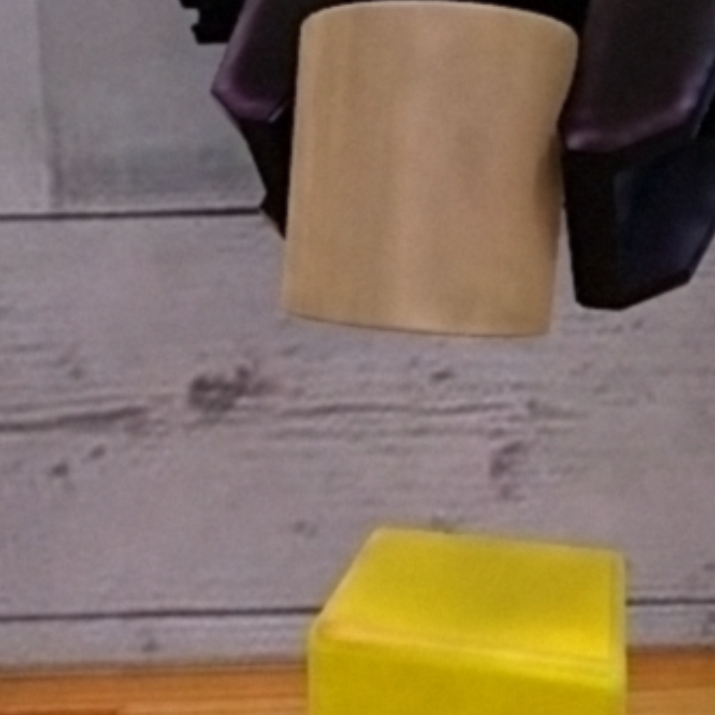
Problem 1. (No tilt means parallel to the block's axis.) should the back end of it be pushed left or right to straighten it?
left

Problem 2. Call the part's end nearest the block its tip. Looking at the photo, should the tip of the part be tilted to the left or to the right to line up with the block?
To the right.

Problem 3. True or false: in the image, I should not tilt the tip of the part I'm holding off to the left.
True

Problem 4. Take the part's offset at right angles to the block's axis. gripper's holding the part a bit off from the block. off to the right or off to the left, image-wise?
to the left

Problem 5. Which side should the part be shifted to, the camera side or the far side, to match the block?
The camera side, 2.1 mm.

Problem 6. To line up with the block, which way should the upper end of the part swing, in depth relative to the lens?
Toward the lens
